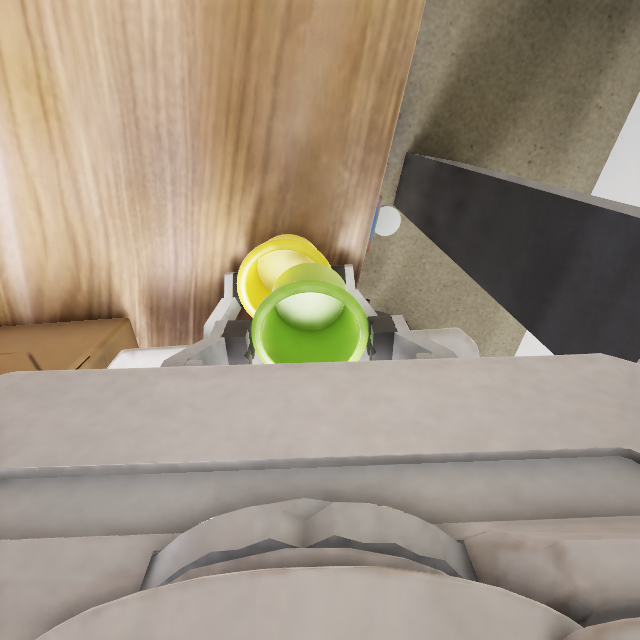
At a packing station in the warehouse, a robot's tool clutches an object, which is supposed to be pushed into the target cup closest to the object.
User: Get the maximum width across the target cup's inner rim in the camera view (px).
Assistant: 80
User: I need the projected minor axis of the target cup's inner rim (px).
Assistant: 73
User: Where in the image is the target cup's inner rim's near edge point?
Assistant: [287, 249]
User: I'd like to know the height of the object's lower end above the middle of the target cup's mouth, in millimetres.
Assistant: 17.9
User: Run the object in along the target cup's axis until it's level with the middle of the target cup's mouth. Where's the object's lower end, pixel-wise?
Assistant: [309, 285]
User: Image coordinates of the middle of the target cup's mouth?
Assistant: [286, 288]
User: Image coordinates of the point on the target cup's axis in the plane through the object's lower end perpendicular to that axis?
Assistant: [284, 302]
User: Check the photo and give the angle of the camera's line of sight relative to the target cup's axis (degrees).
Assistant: 23
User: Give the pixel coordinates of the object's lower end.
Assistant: [309, 298]
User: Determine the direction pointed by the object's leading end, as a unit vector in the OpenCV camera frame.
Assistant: [-0.03, -0.49, 0.87]
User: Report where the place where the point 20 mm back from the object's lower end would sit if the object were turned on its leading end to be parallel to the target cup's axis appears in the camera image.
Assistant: [310, 316]
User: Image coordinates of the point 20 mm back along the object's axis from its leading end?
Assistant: [310, 317]
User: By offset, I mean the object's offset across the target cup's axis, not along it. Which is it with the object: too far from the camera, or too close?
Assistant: Too close to the camera, 2.7 mm.
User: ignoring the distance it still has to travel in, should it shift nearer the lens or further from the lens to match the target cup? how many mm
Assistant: further from the lens, 2.7 mm
